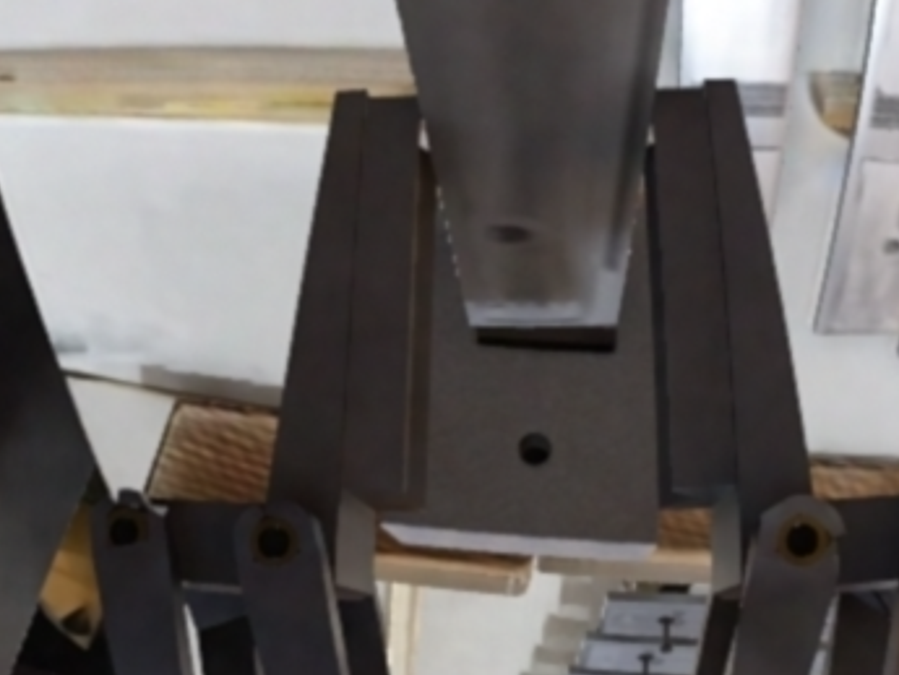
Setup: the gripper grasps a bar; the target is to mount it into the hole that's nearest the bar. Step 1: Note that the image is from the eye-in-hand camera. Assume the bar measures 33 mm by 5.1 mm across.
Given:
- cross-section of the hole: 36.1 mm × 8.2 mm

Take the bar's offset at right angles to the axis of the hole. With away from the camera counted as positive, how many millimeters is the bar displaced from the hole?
-3.5 mm

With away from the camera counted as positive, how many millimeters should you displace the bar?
3.5 mm

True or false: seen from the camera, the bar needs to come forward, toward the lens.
False

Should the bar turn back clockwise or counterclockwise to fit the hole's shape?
clockwise

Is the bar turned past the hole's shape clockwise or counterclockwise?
counterclockwise

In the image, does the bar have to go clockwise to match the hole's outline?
Yes.
